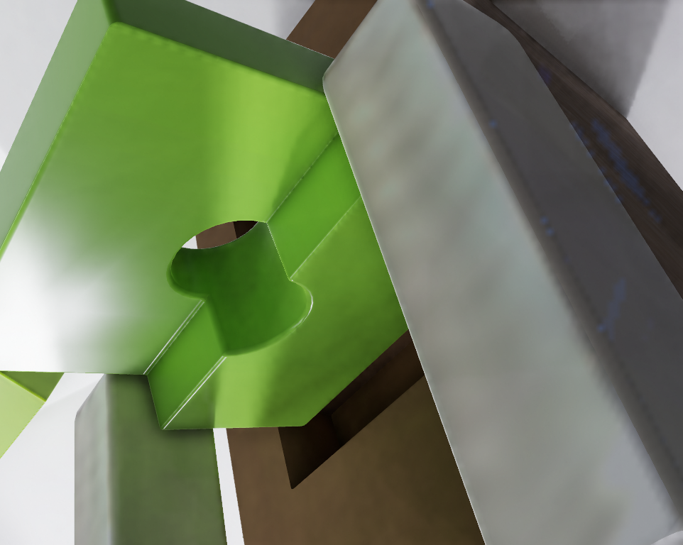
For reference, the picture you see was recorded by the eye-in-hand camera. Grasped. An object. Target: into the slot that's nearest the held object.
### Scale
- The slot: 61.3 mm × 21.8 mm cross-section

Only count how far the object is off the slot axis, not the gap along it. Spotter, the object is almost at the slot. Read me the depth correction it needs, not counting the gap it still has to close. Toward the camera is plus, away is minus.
-5.2 mm
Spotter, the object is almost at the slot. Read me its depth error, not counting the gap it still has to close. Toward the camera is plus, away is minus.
+5.2 mm
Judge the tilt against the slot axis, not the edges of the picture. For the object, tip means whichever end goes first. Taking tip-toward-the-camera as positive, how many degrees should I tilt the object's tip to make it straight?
6 degrees
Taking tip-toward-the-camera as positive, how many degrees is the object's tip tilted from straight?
-6 degrees
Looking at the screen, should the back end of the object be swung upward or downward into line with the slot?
upward
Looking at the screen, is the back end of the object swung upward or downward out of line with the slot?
downward
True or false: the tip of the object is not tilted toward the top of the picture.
False
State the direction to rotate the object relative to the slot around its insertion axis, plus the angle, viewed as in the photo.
counterclockwise, 4°
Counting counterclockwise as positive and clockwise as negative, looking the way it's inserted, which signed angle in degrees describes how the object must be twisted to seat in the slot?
4°
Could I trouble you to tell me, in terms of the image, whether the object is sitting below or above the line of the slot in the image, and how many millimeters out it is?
Above, 10.1 mm
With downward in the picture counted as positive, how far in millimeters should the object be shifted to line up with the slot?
+10.1 mm
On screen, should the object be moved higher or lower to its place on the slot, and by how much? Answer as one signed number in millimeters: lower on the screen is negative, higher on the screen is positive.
-10.1 mm
